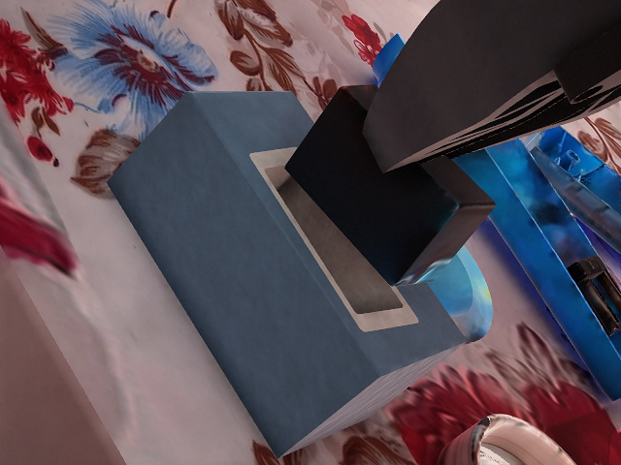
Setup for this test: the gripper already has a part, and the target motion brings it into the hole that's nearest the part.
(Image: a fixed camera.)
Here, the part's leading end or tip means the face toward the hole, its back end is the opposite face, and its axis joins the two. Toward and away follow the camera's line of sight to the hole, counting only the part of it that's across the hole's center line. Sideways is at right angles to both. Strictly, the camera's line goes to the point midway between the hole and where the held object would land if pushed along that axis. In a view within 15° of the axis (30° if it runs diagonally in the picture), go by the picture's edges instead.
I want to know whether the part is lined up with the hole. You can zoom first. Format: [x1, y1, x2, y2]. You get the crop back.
[210, 100, 480, 370]
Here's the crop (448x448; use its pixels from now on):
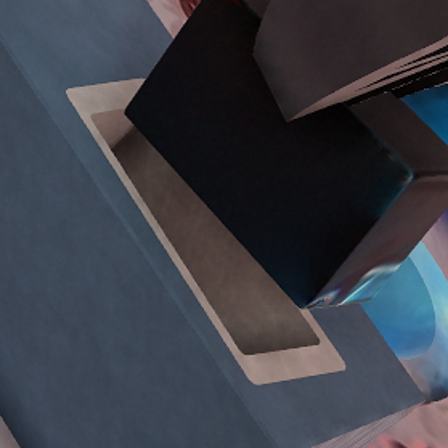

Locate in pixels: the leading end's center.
(240, 206)

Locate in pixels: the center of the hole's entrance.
(201, 228)

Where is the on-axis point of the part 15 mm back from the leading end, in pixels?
(298, 130)

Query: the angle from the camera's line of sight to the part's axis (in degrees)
65 degrees

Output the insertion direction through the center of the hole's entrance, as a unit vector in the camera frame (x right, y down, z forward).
[-0.63, 0.59, 0.50]

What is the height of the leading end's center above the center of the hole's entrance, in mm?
7.6 mm

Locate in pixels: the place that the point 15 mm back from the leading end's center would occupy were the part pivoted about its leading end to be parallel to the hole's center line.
(309, 143)

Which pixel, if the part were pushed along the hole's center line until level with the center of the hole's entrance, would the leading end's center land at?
(206, 238)

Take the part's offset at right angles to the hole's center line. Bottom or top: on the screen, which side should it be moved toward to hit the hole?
top

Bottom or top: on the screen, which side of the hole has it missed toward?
bottom

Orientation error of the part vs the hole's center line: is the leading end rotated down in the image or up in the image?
Down

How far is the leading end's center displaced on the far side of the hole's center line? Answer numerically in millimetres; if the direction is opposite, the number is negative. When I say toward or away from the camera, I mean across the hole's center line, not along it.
-0.8

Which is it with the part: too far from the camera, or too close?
Too close to the camera, 0.8 mm.
